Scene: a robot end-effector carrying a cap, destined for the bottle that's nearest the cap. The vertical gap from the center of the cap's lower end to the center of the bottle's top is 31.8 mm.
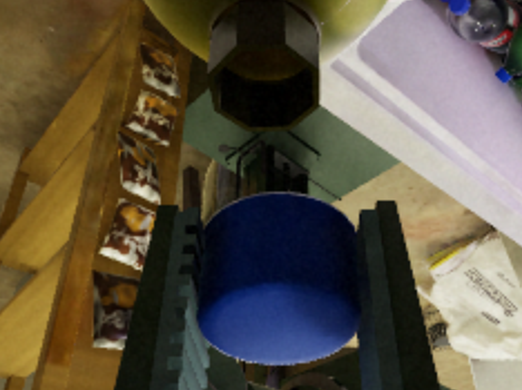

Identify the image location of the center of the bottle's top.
[264, 91]

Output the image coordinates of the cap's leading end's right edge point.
[358, 248]

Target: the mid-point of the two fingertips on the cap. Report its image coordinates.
[279, 244]

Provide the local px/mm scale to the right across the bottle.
4.7

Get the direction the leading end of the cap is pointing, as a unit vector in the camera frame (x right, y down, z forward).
[-0.04, -0.73, 0.68]

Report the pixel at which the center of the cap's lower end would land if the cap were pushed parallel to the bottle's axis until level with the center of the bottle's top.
[277, 136]

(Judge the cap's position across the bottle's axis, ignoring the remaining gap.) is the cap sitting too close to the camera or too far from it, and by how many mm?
too far from the camera, 13.2 mm

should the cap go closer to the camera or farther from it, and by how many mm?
closer to the camera, 13.2 mm

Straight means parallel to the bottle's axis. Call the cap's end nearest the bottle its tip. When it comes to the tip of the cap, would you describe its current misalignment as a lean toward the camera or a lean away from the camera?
Away

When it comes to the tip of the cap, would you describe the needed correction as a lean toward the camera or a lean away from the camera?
Toward
